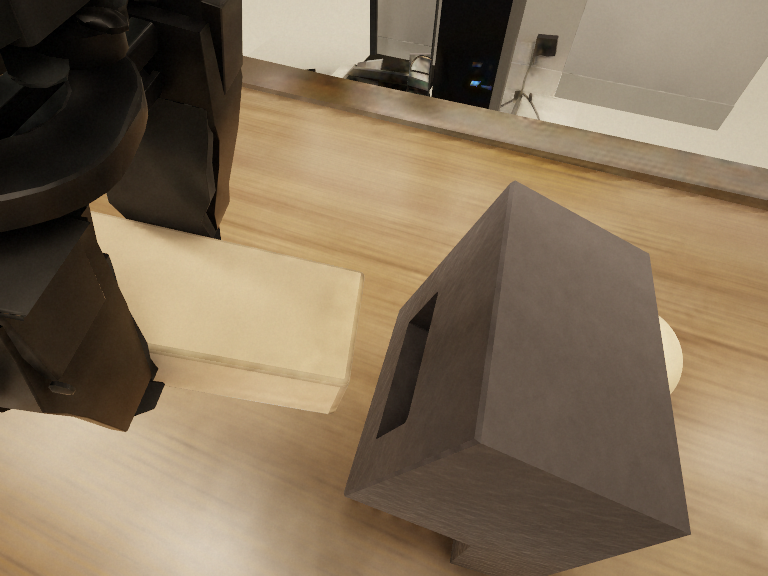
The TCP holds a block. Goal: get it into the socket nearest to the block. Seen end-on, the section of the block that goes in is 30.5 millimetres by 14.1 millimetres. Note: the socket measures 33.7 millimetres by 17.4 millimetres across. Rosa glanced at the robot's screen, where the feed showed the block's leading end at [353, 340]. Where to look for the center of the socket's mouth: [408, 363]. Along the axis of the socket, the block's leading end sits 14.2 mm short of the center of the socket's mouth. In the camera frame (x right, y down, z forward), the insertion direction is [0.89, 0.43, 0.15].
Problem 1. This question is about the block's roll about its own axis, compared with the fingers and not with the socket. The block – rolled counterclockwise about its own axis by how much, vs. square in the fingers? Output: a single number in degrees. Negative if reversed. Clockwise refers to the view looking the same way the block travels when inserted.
6

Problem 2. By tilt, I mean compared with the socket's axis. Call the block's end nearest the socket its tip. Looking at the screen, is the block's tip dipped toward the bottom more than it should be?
No

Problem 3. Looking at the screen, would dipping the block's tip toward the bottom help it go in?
Yes

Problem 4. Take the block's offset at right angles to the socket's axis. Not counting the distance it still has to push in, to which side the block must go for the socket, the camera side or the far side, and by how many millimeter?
To the far side, 2.7 mm.

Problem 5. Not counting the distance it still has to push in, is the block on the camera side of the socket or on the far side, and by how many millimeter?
On the camera side, 2.7 mm.

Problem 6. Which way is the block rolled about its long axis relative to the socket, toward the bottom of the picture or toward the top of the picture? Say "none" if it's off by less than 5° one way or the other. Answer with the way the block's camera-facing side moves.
Up

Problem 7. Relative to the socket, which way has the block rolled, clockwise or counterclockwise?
Counterclockwise

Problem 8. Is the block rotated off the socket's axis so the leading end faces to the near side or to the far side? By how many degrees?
1° to the near side

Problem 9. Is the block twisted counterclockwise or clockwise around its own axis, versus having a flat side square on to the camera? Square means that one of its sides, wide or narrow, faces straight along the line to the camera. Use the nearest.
Counterclockwise
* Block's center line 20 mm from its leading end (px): [263, 321]
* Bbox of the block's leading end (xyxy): [339, 270, 367, 417]
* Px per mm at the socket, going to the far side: 1.2
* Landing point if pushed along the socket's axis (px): [410, 365]
